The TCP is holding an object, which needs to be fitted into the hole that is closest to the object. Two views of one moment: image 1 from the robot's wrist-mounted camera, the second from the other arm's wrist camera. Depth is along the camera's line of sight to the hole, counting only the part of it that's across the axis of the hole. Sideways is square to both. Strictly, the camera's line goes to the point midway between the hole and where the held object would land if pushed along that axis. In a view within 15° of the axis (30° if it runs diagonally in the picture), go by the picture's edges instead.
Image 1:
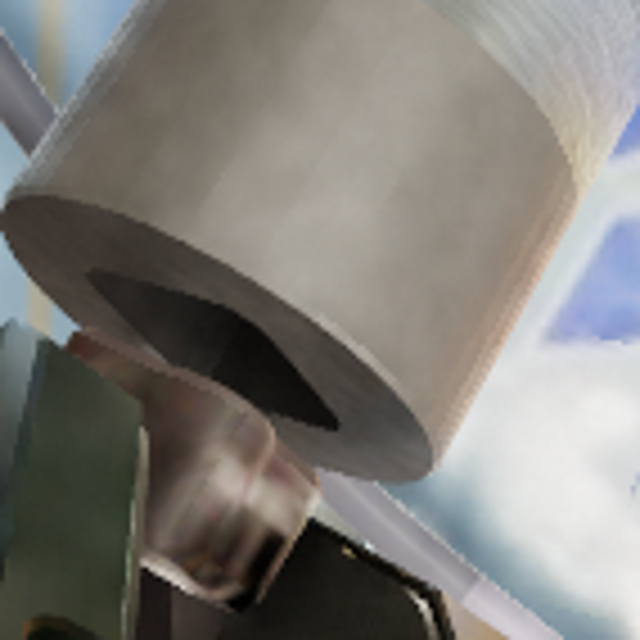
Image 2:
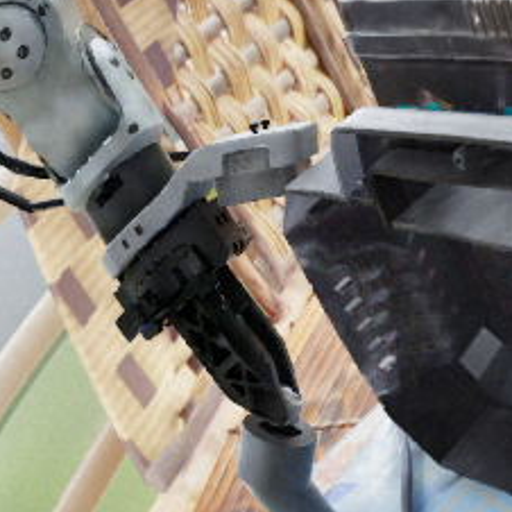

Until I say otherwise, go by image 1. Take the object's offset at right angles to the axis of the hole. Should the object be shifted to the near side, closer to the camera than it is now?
No

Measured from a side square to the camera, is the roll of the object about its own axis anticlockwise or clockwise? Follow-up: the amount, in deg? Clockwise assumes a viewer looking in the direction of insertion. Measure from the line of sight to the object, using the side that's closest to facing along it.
anticlockwise, 36°

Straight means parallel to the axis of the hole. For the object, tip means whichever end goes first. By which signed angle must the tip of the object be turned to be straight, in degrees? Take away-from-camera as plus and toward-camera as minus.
+4°

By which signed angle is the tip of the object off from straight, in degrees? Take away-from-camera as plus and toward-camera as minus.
-4°
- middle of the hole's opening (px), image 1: [213, 351]
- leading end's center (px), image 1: [204, 404]
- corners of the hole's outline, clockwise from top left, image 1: [67, 259], [249, 311], [356, 440], [185, 383]
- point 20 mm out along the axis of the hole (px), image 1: [83, 568]
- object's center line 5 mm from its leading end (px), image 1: [170, 459]
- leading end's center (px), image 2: [277, 417]
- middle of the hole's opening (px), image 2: [280, 428]
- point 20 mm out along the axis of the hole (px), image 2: [286, 388]
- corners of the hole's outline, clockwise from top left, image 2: [254, 423], [280, 417], [305, 433], [279, 440]
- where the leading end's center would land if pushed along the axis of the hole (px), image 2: [275, 426]
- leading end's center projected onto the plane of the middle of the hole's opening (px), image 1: [234, 354]

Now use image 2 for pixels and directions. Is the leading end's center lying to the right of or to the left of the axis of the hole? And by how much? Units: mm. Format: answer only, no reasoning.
left, 2.5 mm
